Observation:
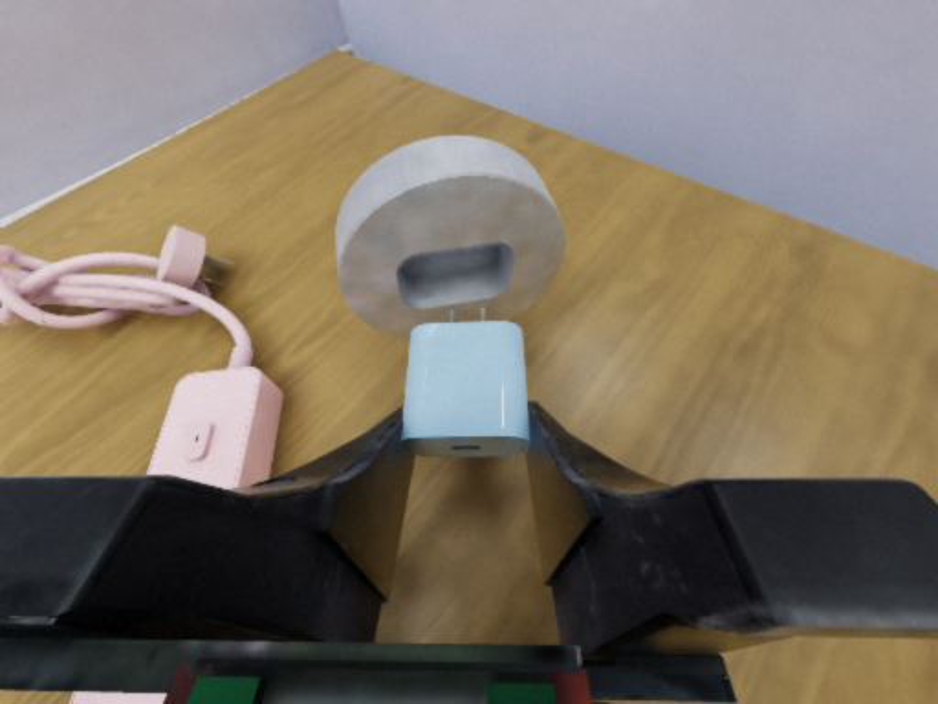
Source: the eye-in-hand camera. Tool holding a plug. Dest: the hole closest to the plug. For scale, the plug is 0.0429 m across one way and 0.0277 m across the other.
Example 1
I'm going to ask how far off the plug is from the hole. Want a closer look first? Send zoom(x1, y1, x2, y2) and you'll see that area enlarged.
zoom(320, 180, 680, 540)
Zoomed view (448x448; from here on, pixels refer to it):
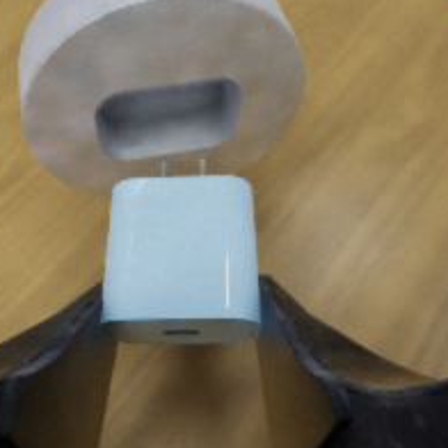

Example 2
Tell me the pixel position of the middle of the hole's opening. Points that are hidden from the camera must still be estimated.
(170, 122)

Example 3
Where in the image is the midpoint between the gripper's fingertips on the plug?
(183, 270)

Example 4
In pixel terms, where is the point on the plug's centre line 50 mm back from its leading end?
(181, 303)

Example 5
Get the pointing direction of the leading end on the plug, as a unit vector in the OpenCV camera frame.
[0.01, -0.88, 0.48]

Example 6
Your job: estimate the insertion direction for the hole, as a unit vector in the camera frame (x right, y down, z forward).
[-0.22, -0.84, 0.50]

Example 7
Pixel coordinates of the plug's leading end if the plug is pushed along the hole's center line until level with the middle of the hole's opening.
(177, 135)

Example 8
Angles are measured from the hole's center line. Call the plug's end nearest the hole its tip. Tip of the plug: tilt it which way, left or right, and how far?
13.3° to the left

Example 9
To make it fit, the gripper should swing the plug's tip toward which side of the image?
Left

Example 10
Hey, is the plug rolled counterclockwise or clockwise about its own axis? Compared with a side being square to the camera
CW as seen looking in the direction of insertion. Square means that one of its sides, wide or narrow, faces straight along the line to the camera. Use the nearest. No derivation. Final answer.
counterclockwise

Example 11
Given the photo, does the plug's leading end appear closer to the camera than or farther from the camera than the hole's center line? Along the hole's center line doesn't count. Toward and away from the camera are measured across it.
farther

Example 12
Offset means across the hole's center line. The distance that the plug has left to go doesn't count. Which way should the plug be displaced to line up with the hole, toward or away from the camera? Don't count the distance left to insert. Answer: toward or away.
toward

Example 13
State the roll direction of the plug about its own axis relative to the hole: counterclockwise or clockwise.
counterclockwise

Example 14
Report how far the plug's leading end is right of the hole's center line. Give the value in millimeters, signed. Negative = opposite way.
1.1
